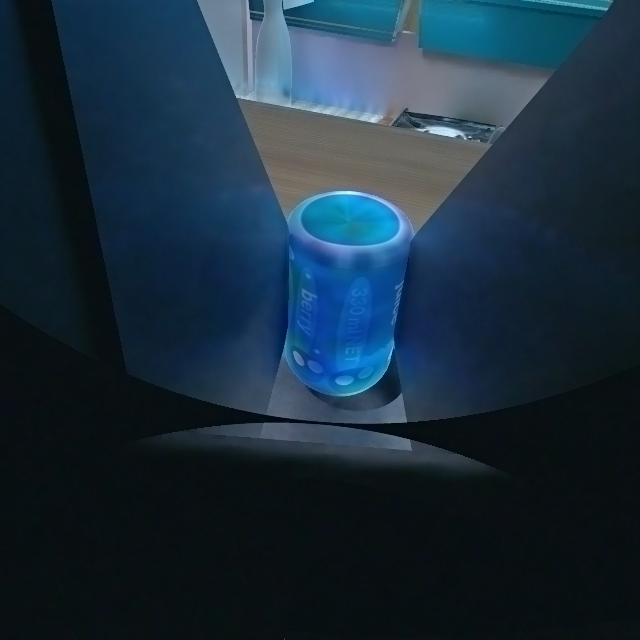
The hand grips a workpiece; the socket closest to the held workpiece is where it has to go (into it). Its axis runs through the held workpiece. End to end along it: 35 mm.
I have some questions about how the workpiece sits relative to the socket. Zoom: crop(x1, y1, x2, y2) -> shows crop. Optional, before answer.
crop(170, 120, 490, 440)
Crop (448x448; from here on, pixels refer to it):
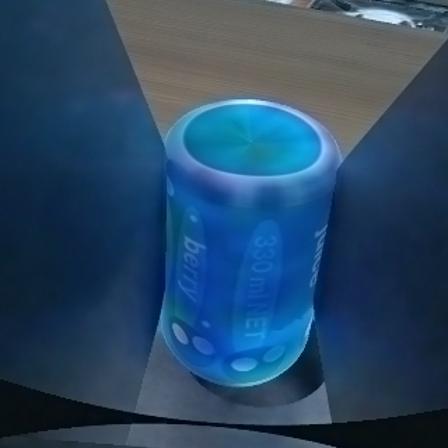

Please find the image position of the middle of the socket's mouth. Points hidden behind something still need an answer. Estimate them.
(257, 348)

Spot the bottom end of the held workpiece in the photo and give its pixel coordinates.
(234, 336)

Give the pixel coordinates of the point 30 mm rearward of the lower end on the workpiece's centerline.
(251, 172)

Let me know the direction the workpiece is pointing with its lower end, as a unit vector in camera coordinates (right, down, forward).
[-0.05, 0.72, 0.69]

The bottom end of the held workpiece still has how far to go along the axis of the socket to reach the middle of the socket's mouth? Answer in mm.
1.8 mm

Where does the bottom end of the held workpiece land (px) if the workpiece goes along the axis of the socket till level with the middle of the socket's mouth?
(233, 345)

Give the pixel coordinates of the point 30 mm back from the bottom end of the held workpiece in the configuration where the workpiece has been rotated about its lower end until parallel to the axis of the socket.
(251, 160)

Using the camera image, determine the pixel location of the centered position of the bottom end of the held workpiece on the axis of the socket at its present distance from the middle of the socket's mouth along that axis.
(258, 339)

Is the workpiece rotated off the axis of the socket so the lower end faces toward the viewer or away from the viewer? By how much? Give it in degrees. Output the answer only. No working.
Away, 5°

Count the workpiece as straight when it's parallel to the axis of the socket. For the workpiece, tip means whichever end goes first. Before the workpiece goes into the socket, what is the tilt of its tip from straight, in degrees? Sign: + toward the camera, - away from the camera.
-5°

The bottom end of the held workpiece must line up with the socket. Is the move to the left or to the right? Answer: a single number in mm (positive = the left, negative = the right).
-3.6

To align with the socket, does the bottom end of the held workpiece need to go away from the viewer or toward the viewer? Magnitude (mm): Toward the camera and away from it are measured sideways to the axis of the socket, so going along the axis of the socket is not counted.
Toward, 0.1 mm

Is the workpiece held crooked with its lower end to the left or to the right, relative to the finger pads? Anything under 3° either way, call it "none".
none
